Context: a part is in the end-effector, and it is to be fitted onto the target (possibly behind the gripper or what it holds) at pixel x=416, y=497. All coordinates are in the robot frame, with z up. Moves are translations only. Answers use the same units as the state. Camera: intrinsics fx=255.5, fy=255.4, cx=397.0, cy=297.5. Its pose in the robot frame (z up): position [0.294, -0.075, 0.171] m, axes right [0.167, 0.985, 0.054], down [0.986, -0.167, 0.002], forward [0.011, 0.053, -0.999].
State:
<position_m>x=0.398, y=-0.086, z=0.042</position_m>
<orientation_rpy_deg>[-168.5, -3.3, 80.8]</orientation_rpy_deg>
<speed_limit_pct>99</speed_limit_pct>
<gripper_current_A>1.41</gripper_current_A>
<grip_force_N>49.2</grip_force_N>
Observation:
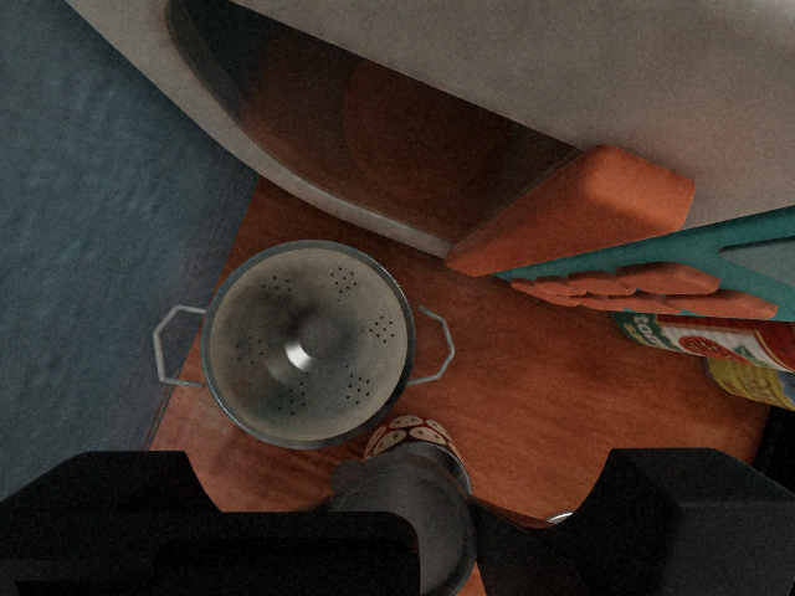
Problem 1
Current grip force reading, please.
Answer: 49.2 N

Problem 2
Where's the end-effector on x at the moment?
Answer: 0.398

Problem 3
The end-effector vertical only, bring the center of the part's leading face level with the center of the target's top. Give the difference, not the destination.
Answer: x=0.000, y=0.000, z=-0.022

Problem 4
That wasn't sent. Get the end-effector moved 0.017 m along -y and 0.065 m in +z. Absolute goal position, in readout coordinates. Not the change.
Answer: x=0.398, y=-0.103, z=0.107
